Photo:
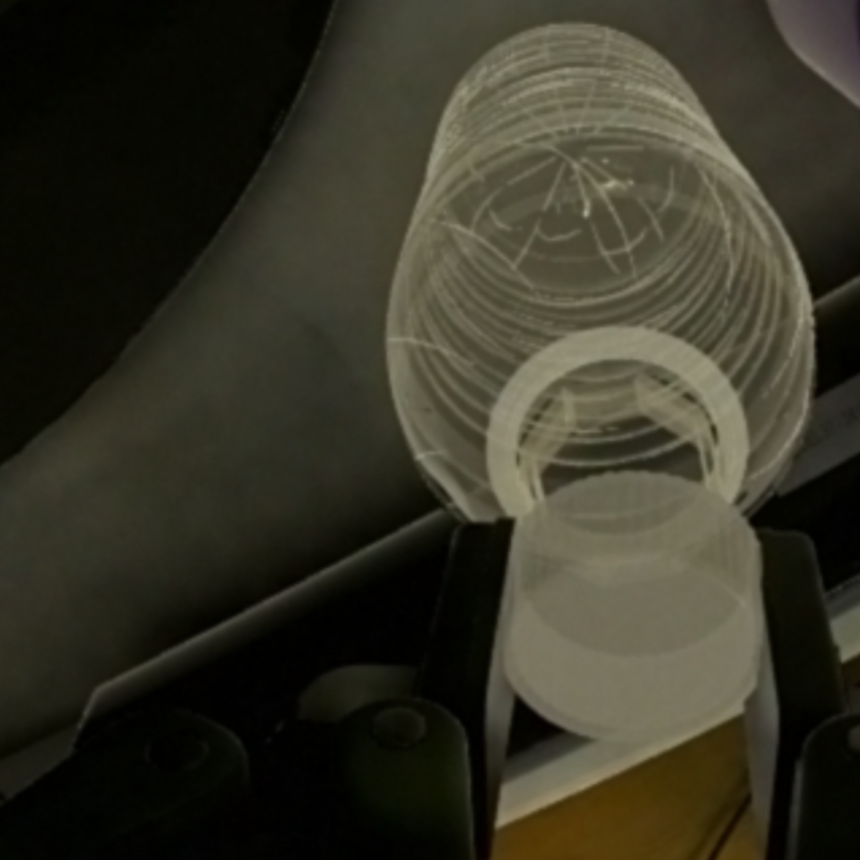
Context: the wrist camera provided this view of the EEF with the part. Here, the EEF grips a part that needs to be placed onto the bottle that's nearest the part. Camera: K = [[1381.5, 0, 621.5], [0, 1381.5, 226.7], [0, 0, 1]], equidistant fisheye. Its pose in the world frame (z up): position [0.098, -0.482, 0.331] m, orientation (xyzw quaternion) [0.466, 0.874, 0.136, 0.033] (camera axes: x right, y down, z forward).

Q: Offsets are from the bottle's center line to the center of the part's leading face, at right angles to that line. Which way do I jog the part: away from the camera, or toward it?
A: toward
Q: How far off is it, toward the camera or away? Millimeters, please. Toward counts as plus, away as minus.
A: -7.1 mm
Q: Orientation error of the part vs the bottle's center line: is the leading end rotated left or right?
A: Right
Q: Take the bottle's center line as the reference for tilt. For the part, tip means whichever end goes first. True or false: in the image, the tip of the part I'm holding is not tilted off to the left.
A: True
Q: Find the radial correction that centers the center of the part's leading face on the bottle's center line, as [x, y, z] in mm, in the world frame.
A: [-5.3, -4.6, 0.0]
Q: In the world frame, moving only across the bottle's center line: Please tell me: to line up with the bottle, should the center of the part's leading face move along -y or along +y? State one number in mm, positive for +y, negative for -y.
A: -4.6
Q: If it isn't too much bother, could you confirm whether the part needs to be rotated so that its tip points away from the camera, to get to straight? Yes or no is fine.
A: Yes
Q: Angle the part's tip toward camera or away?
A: away
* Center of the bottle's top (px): [624, 498]
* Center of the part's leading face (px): [634, 573]
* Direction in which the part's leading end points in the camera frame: [0.01, -0.43, 0.90]
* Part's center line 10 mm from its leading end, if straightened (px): [641, 620]
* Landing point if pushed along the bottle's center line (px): [631, 552]
